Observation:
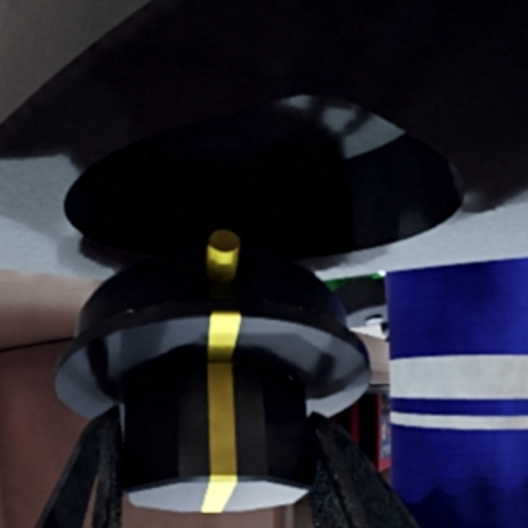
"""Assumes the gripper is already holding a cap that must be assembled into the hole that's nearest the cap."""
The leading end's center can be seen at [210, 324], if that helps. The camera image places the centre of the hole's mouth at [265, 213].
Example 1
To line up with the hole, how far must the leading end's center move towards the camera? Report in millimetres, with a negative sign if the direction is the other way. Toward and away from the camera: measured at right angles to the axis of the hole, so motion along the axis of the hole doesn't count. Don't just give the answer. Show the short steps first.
Leading end at [210, 324], hole at [265, 213]
Gap along the axis ≈ 18.7 mm
Pushed straight in, it lands at [208, 255]
Its miss has a component of 39.2 px further from the camera
Scale that way ≈ 1.21 px/mm
Offset = 39.2 / 1.21 = 32.4 mm
=> 32.4
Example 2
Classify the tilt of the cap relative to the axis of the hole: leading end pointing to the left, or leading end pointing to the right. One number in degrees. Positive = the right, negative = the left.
-1
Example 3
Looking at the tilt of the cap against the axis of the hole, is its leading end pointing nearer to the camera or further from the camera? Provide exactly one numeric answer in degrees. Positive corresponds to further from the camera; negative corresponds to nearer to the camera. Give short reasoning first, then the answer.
If it were straight, the cap would be seen about 83° from end-on
It's seen about 61° from end-on
Its rear end leans 83 - 61 = 22° nearer to the camera, so its leading end points further from the camera
=> 22
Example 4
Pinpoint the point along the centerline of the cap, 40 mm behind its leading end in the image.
[215, 474]
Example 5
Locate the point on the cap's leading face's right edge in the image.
[337, 318]
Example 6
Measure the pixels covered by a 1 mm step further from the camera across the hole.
1.6
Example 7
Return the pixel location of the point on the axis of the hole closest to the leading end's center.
[271, 301]
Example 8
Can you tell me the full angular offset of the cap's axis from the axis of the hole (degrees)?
22°
